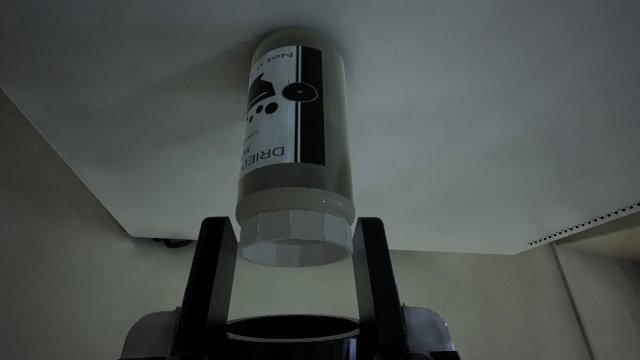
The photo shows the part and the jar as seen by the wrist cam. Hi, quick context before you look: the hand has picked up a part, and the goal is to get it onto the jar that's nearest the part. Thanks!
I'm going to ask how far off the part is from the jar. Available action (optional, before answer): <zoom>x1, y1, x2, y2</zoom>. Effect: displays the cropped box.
<zoom>140, 80, 420, 360</zoom>
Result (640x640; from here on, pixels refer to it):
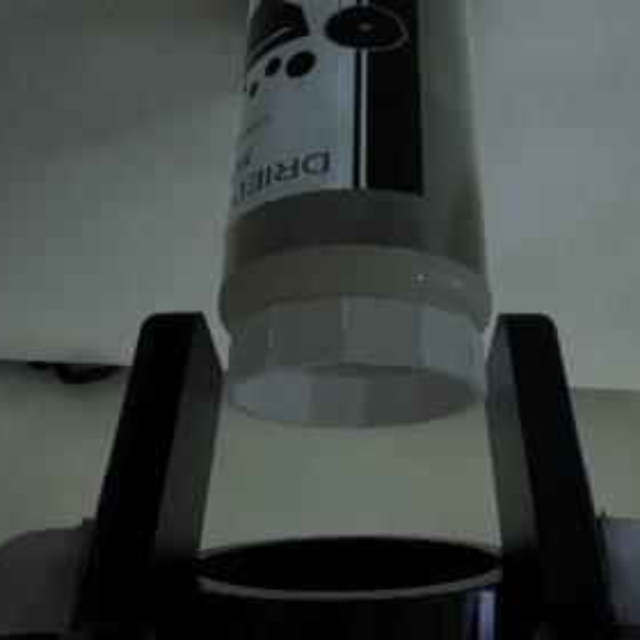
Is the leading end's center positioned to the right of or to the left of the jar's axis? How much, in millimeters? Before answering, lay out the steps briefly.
Leading end at [350, 559], jar at [355, 400]
Gap along the axis ≈ 22.0 mm
Pushed straight on, it lands at [353, 383]
Its miss has a component of 2.7 px to the left
Scale that way ≈ 7.03 px/mm
Offset = 2.7 / 7.03 = 0.4 mm
Answer: Left, 0.4 mm
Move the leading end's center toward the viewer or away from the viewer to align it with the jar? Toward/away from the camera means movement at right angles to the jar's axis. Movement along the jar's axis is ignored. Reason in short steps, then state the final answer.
Leading end at [350, 559], jar at [355, 400]
Gap along the axis ≈ 22.0 mm
Pushed straight on, it lands at [353, 383]
Its miss has a component of 16.1 px toward the viewer
Scale that way ≈ 1.87 px/mm
Offset = 16.1 / 1.87 = 8.6 mm
Answer: Away
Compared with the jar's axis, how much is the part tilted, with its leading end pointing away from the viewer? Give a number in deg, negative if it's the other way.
-12
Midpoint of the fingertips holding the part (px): [352, 334]
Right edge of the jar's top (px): [484, 399]
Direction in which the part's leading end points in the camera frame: [0.00, -0.96, 0.26]
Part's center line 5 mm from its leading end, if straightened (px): [349, 605]
